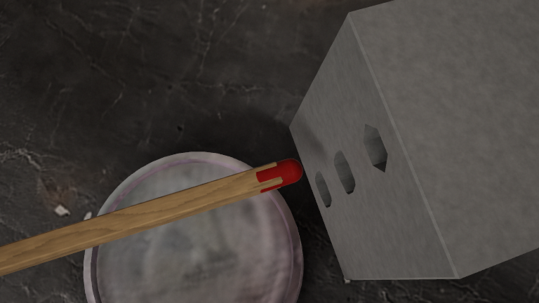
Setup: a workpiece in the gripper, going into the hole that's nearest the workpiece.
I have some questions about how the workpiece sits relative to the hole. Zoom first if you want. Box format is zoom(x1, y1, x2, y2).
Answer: zoom(190, 70, 380, 260)
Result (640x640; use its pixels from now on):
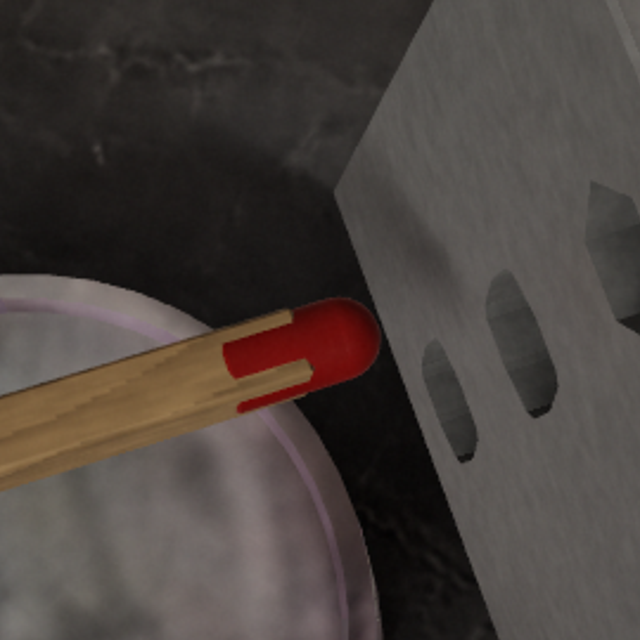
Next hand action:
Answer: Move the workpiece 5.2 mm toward the bottom of the picture and 2.7 mm nearer to the camera. Then push it straight in.
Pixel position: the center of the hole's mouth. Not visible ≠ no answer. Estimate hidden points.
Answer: [520, 344]
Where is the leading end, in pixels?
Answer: [377, 326]
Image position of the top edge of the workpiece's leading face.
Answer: [367, 294]
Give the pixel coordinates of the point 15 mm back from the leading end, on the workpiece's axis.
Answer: [211, 378]
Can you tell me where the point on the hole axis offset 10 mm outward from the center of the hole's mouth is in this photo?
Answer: [411, 380]
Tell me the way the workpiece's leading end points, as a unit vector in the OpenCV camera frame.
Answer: [0.94, -0.29, 0.17]
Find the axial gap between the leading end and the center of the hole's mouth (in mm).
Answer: 10.6
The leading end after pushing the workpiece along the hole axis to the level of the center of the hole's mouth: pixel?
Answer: [491, 290]
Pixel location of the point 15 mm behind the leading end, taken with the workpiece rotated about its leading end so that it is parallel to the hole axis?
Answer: [212, 380]
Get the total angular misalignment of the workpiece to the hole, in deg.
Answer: 1
